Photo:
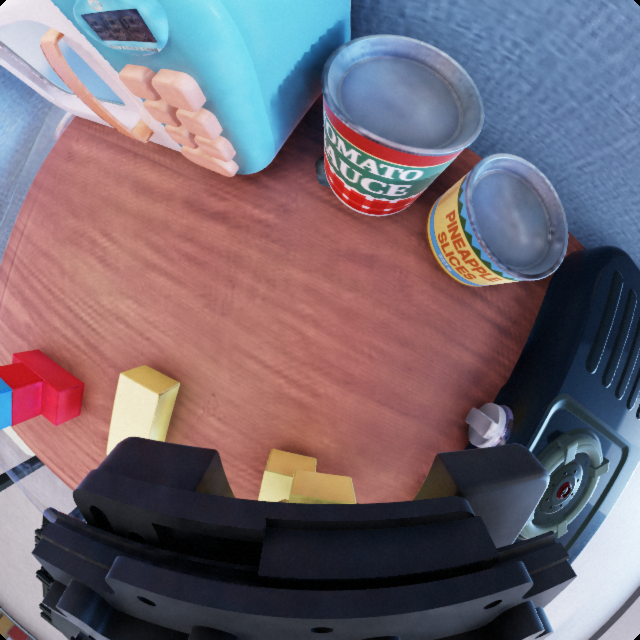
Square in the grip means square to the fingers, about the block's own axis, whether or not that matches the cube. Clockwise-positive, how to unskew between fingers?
-8°
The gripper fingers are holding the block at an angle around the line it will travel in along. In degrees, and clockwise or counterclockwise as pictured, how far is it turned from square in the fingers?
8 degrees, clockwise
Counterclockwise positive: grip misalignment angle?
-8°
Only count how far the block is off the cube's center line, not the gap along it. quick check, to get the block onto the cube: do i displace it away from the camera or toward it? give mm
away from the camera, 6.8 mm
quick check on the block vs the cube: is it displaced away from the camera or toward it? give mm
toward the camera, 6.8 mm
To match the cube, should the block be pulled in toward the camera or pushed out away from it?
Pushed out
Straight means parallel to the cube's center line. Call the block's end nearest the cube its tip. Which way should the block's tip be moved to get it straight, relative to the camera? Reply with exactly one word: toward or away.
toward
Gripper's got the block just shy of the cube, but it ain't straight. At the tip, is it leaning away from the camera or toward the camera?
Away
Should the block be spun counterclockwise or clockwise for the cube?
Clockwise
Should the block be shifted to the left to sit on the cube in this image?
Yes
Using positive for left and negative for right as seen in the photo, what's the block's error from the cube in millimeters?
-18.1 mm
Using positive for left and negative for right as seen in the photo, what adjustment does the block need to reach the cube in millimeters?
+18.1 mm
